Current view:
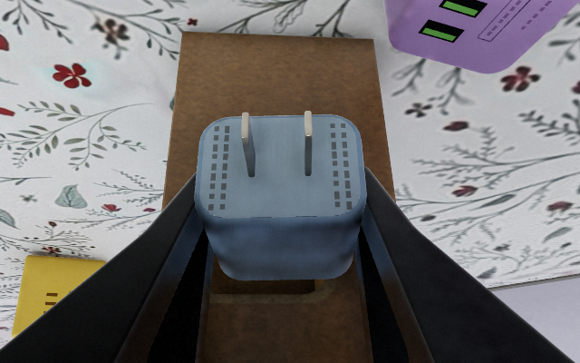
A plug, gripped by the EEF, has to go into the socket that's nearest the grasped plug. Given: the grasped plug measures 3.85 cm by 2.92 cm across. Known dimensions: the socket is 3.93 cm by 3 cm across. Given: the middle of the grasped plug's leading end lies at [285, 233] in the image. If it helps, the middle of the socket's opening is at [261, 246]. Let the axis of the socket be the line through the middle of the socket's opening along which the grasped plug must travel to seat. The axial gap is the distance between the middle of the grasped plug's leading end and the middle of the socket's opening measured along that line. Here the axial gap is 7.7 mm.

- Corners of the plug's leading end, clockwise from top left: [223, 191], [347, 189], [354, 280], [217, 282]
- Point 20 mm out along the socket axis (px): [262, 218]
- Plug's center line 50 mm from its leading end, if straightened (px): [301, 137]
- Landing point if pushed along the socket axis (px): [283, 243]
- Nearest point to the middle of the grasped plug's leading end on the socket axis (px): [261, 236]

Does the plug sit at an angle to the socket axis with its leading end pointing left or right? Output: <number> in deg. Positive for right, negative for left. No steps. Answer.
6

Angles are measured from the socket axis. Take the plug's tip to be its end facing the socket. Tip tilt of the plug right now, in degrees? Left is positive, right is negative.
-6°

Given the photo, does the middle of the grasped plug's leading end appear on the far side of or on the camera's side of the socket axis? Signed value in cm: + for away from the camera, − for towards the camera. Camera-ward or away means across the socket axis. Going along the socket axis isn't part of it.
0.17

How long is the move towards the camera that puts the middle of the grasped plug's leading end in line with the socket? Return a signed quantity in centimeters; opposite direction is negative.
0.17
